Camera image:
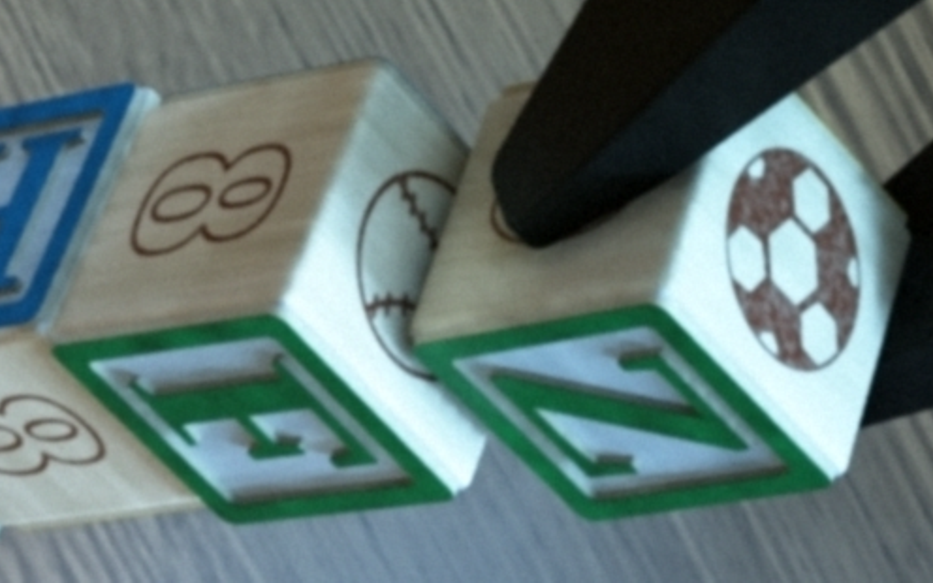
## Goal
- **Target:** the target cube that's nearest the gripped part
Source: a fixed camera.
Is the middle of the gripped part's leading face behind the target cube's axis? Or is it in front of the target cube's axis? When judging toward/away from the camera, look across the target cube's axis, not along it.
behind
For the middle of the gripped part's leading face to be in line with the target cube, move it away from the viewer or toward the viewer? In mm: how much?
14.0 mm toward
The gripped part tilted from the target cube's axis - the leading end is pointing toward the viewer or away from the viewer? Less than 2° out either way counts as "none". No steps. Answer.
none
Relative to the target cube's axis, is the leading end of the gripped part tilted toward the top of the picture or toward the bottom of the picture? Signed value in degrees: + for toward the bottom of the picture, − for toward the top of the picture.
1
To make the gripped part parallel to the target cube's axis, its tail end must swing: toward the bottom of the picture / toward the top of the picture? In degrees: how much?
1° down
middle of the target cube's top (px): (427, 275)
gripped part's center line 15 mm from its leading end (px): (664, 283)
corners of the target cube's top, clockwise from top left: (383, 48), (566, 243), (470, 503), (277, 310)
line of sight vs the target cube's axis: 50°
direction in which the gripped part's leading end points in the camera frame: [-0.75, 0.18, 0.63]
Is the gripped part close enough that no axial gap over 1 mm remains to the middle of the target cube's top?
yes
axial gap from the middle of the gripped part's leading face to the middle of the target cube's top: 0.9 mm
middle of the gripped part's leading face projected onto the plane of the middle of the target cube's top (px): (529, 307)
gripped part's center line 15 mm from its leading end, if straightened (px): (664, 286)
